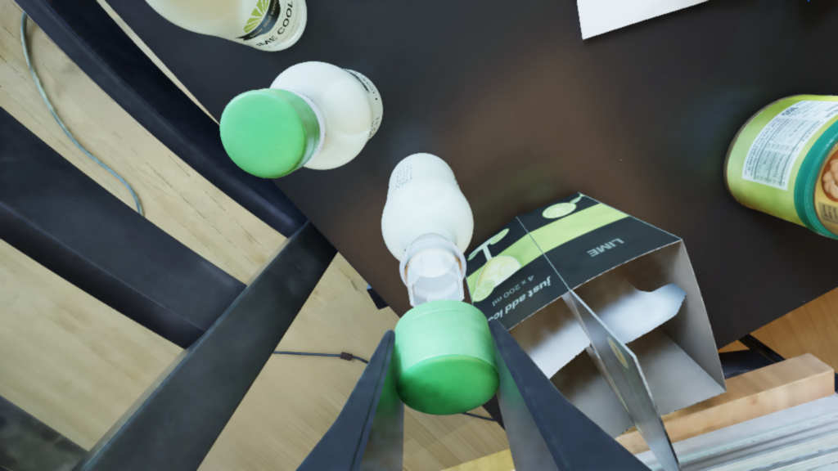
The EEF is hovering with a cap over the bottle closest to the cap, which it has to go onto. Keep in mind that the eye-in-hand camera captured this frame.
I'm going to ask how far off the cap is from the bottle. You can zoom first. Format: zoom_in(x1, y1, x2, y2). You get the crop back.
zoom_in(320, 230, 560, 470)
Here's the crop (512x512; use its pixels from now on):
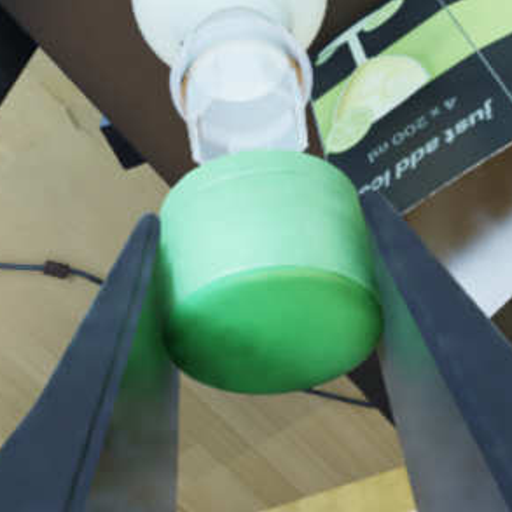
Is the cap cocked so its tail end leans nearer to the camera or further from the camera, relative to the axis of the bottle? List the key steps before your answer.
If it were straight, the cap would be seen about 37° from end-on
It's seen about 50° from end-on
Its tail end leans 50 - 37 = 13° further from the camera, so its leading end points nearer to the camera
Final answer: further
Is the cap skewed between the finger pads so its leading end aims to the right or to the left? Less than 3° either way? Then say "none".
none
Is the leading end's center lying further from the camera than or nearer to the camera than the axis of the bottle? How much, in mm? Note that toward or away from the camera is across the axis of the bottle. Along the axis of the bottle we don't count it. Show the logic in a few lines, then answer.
Leading end at (260, 219), bottle at (247, 132)
Gap along the axis ≈ 29.9 mm
Pushed straight on, it lands at (245, 107)
Its miss has a component of 24.6 px nearer to the camera
Scale that way ≈ 5.37 px/mm
Offset = 24.6 / 5.37 = 4.6 mm
Final answer: nearer, 4.6 mm
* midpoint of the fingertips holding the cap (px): (252, 218)
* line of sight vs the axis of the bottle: 30°
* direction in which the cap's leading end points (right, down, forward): [-0.05, -0.57, 0.82]
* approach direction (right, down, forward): [-0.02, -0.37, 0.93]
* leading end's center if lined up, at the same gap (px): (262, 249)
